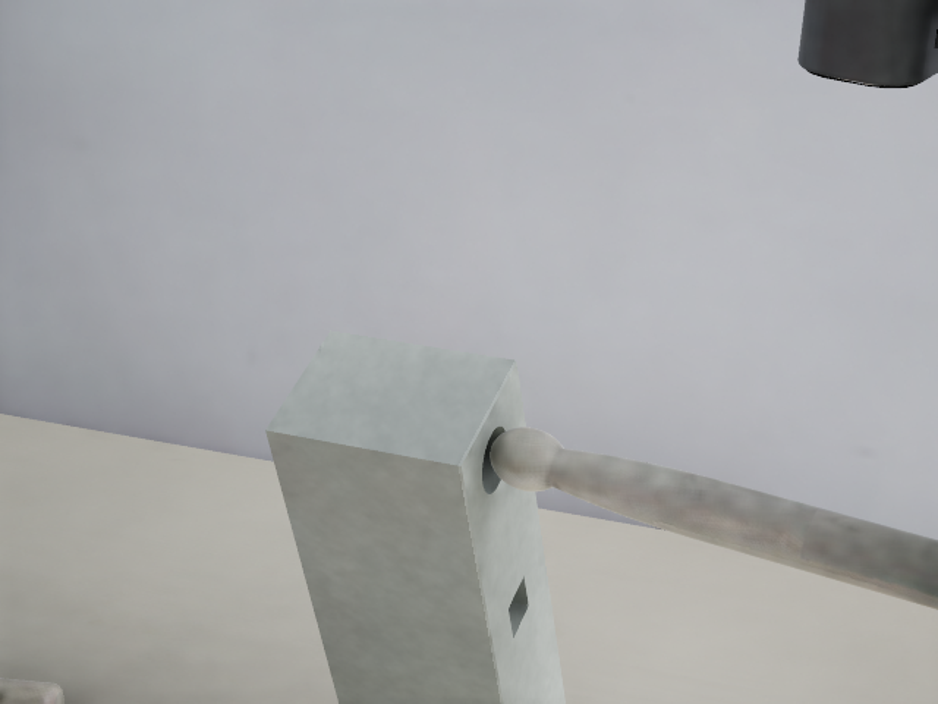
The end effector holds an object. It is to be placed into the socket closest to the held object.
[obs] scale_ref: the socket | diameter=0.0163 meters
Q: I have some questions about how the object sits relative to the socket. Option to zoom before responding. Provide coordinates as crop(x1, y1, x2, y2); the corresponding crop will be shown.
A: crop(400, 320, 680, 600)
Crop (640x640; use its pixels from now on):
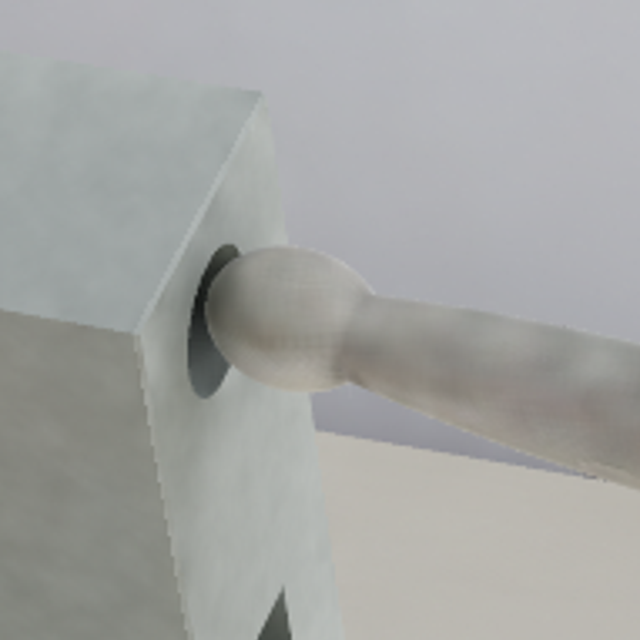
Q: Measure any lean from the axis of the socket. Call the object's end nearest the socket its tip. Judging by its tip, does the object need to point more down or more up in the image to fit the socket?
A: down
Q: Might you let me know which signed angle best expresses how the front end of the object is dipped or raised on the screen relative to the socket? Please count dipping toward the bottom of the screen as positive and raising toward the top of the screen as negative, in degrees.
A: -5°
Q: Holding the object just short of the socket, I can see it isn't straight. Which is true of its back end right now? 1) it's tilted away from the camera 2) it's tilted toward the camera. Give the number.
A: 2
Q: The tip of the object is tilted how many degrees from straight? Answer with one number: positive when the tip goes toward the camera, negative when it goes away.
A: -4°
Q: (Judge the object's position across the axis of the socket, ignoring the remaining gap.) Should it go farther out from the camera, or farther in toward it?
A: Farther out from the camera, 4.4 mm.
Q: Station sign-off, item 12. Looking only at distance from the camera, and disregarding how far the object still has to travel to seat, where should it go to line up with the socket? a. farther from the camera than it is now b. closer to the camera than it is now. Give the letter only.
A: a
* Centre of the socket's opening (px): (216, 320)
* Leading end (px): (212, 295)
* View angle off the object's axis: 66 deg
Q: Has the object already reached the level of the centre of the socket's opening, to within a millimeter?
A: Yes
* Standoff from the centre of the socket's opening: 0.5 mm
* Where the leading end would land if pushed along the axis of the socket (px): (207, 294)
